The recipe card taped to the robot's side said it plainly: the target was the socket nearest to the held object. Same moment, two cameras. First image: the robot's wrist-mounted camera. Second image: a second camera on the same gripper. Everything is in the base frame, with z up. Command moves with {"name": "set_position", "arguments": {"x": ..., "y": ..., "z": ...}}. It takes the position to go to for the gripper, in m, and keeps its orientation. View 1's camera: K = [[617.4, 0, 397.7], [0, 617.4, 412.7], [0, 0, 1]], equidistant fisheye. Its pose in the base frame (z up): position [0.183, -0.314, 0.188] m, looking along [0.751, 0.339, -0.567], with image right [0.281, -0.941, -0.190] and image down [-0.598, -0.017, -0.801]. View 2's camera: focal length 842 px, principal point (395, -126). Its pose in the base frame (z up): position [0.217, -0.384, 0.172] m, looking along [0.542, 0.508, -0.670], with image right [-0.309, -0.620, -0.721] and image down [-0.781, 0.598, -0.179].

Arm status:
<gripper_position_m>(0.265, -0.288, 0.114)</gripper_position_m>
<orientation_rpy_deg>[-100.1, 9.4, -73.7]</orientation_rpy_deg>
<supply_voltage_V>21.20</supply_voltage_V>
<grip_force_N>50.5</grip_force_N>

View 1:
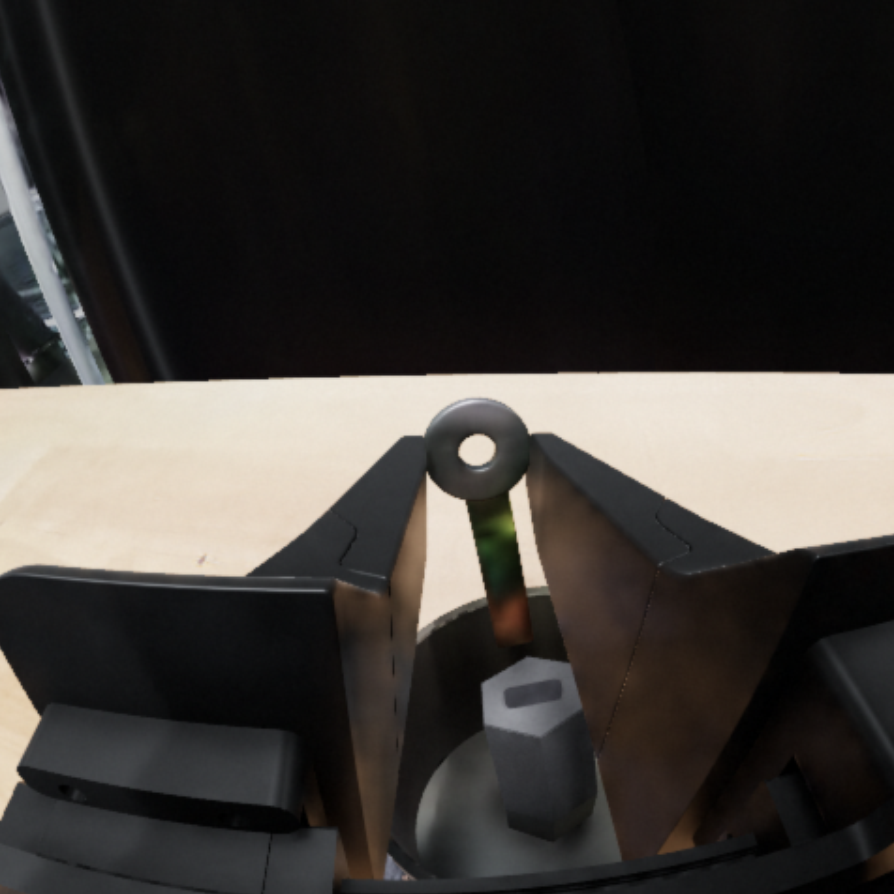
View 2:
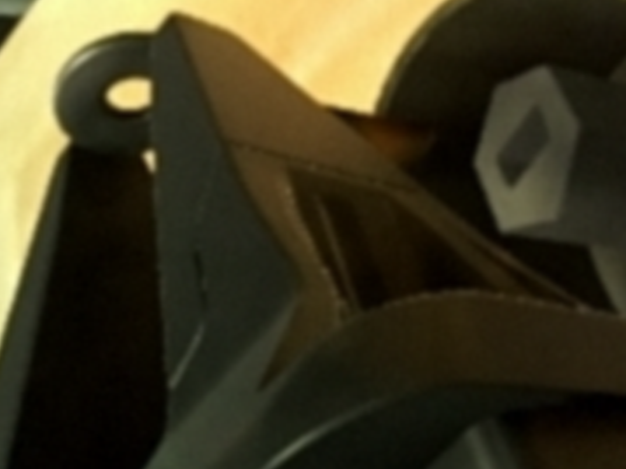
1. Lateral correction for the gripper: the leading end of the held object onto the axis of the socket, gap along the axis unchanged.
{"name": "set_position", "arguments": {"x": 0.268, "y": -0.289, "z": 0.113}}
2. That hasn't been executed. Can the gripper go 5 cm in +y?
{"name": "set_position", "arguments": {"x": 0.265, "y": -0.238, "z": 0.114}}
